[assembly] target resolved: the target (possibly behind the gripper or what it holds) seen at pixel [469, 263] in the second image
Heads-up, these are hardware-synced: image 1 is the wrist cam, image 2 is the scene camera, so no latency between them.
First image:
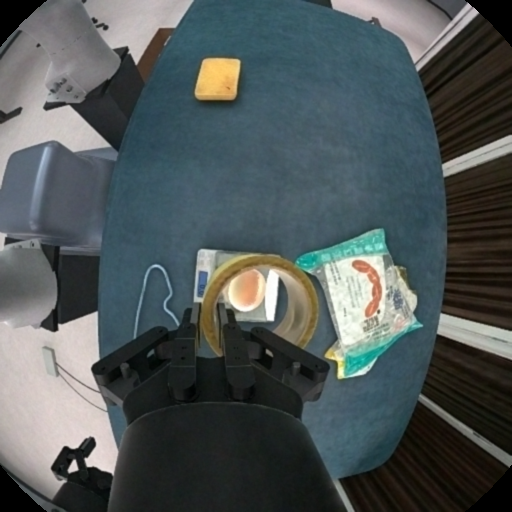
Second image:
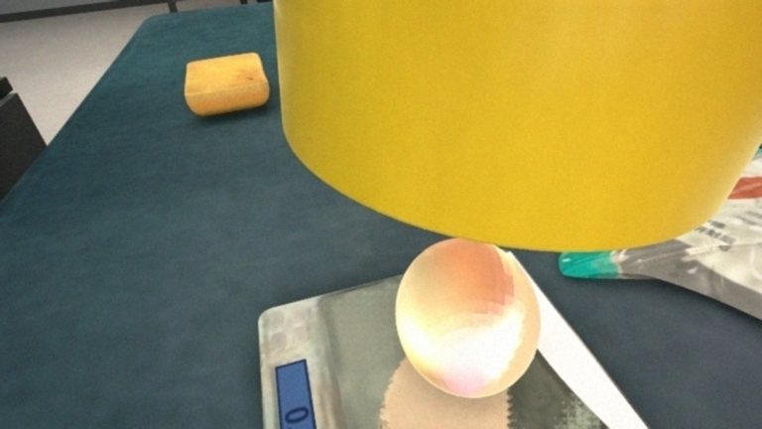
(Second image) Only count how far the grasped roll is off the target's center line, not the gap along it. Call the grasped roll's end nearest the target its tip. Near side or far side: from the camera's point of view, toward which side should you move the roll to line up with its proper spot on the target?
Far side

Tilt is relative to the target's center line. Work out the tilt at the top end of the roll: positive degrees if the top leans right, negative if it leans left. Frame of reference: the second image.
+6.9°

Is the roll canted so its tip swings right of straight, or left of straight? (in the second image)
Left

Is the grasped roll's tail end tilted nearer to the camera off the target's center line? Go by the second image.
no

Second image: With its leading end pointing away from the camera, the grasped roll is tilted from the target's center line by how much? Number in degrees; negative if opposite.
-1.9
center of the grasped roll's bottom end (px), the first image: (251, 303)
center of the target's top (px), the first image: (247, 293)
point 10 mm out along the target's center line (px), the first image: (248, 294)
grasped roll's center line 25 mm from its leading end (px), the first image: (256, 308)
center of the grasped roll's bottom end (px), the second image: (490, 120)
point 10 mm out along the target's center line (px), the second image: (470, 239)
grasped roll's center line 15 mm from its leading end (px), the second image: (504, 59)
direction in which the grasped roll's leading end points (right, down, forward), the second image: [-0.06, 0.81, 0.58]
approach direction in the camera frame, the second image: [0.06, 0.81, 0.59]
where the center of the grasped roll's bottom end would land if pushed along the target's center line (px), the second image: (477, 268)
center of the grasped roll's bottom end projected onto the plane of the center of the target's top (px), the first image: (248, 295)

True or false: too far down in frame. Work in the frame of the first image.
True

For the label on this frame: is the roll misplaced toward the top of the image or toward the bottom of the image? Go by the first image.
Bottom
